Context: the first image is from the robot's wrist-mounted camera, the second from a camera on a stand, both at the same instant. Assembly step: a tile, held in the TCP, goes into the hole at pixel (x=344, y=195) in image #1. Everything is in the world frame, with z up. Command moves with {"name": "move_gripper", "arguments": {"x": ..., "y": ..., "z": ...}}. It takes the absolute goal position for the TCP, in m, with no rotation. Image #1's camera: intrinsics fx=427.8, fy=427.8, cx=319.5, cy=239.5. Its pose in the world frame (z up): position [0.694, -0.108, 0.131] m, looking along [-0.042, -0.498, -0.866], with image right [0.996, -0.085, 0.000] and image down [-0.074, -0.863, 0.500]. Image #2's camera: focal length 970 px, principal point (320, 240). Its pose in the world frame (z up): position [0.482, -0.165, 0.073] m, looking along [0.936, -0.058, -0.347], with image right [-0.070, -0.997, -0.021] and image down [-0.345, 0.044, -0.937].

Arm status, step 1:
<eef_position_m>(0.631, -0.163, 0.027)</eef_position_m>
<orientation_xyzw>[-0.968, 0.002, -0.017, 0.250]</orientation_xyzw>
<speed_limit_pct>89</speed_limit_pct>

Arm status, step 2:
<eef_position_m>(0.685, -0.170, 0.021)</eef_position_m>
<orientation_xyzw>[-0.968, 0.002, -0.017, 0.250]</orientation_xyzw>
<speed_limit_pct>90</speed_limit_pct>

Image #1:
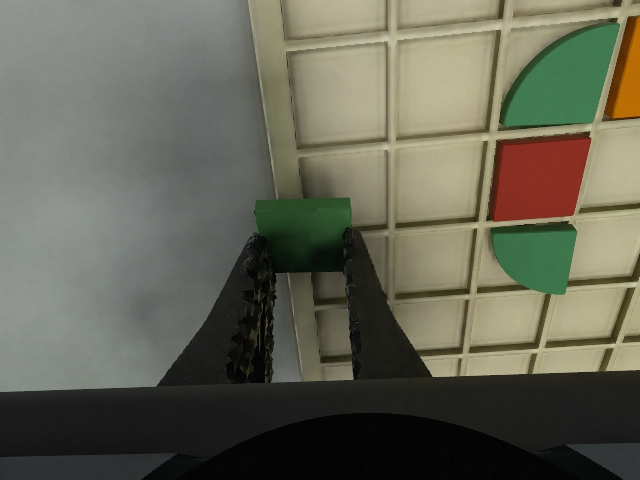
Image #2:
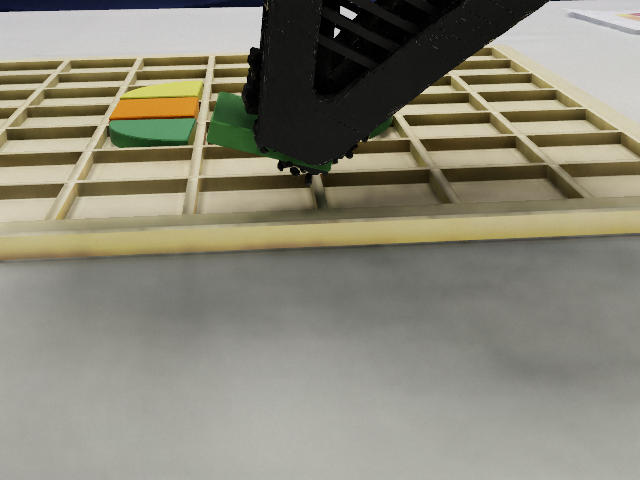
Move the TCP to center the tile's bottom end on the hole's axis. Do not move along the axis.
{"name": "move_gripper", "arguments": {"x": 0.697, "y": -0.166, "z": 0.021}}
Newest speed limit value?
90%
